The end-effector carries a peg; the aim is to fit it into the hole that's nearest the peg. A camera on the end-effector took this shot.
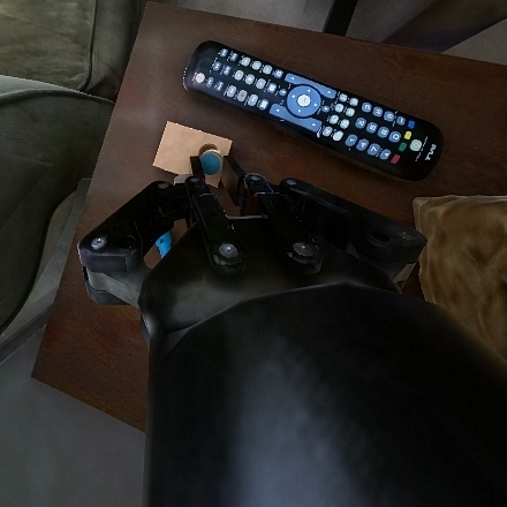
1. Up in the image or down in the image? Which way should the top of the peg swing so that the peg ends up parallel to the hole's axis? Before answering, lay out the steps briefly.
Lower end at [211, 160]
10 mm back along its center line: [211, 161]
If it were straight, that would be at [212, 159]
The difference has a component of 2.7 px down in the image
At about 1.28 px/mm, that's 2.7 / 1.28 = 2.1 mm
Its top leans asin(2.1 / 10) = 12° that way, so its lower end points up in the image
=> Up

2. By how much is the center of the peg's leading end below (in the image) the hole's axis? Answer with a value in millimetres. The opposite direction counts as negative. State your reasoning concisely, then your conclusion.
Lower end at [211, 160], hole at [209, 154]
Gap along the axis ≈ 6.9 mm
Pushed straight in, it lands at [211, 161]
Its miss has a component of 6.7 px down in the image
Scale that way ≈ 1.17 px/mm
Offset = 6.7 / 1.17 = 5.7 mm
=> 5.7

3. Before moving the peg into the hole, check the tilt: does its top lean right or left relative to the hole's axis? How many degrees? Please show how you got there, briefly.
Lower end at [211, 160]
10 mm back along its center line: [211, 161]
If it were straight, that would be at [212, 159]
The difference has a component of 1.1 px left
At about 1.31 px/mm, that's 1.1 / 1.31 = 0.8 mm
Its top leans asin(0.8 / 10) = 5° that way, so its lower end points right
=> Left, 5°

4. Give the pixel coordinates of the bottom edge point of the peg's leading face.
[212, 171]

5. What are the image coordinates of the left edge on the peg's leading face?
[200, 160]
